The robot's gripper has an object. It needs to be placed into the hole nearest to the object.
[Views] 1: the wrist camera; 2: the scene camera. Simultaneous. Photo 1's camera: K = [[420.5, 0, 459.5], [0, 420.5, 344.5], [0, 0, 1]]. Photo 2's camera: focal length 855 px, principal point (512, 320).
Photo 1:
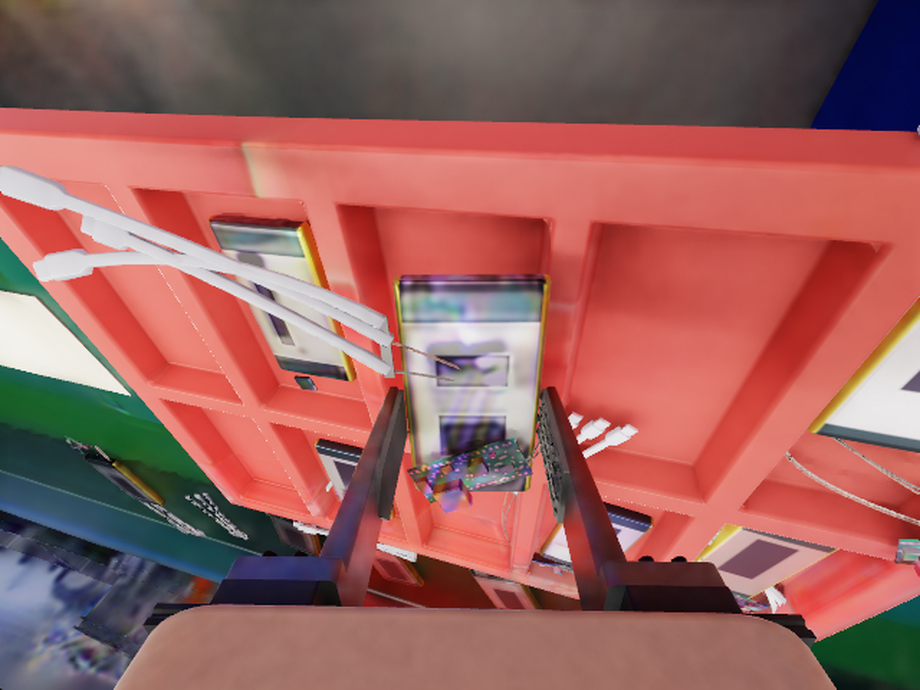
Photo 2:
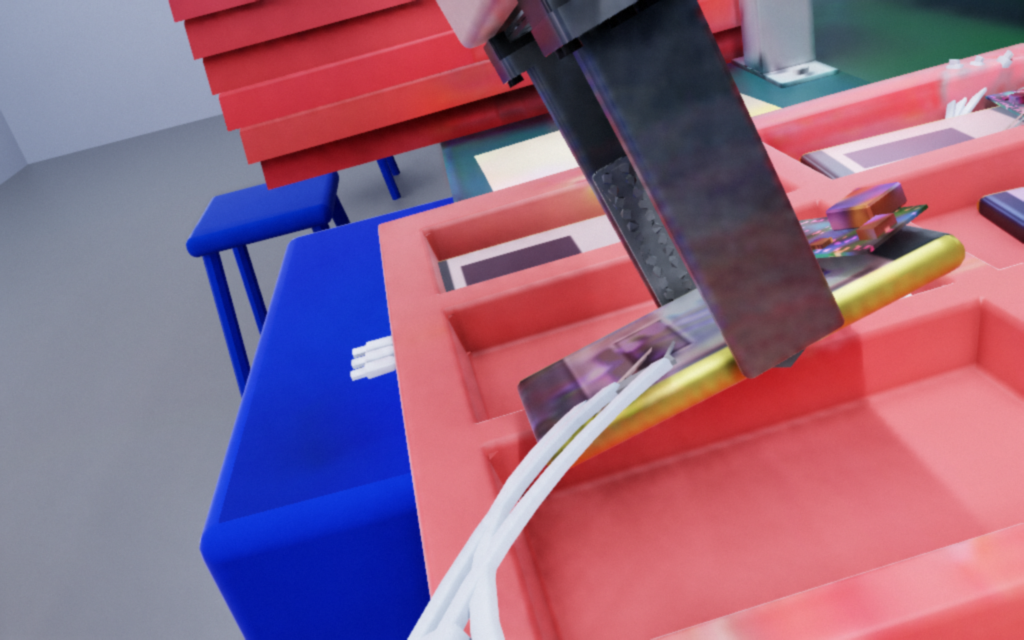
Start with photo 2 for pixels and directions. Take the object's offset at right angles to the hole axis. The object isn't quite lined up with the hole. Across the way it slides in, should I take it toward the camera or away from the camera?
toward
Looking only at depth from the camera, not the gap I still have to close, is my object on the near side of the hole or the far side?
It's on the far side.
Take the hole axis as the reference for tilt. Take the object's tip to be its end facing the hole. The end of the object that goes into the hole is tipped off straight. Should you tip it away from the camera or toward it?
away
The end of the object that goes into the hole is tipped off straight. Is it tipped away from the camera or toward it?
toward
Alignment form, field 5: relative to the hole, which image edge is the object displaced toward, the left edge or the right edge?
Left edge
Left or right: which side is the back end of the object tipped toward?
Left
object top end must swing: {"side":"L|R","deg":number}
{"side":"R","deg":16.1}
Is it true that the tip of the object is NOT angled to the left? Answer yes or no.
yes
